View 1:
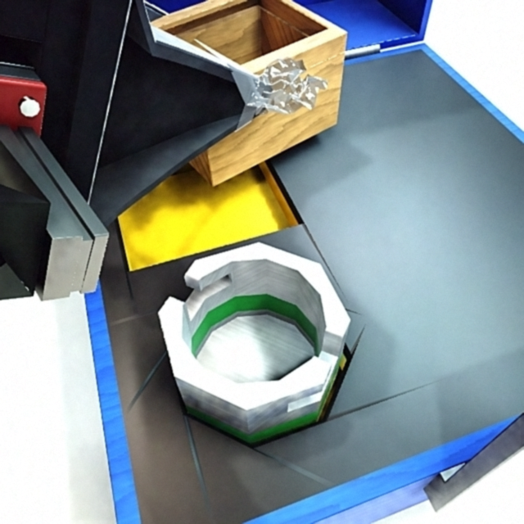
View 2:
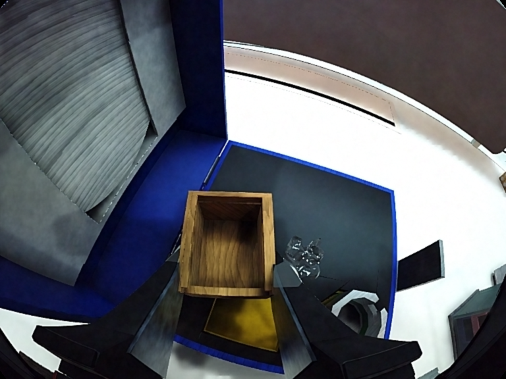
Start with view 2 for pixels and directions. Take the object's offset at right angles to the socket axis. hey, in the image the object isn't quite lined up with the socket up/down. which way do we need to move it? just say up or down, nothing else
down

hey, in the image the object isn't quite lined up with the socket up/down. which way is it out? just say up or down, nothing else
up

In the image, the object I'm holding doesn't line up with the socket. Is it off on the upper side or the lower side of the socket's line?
upper

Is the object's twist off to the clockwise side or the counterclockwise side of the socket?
counterclockwise

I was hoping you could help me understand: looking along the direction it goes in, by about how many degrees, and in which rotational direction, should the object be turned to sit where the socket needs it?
17.2° clockwise

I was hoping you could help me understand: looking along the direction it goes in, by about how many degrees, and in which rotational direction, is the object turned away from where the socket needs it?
17.2° counterclockwise

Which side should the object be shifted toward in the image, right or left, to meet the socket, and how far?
Right, 16 mm

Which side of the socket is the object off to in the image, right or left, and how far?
Left, 16 mm

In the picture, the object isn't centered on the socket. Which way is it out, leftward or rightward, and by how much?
Leftward, 16 mm
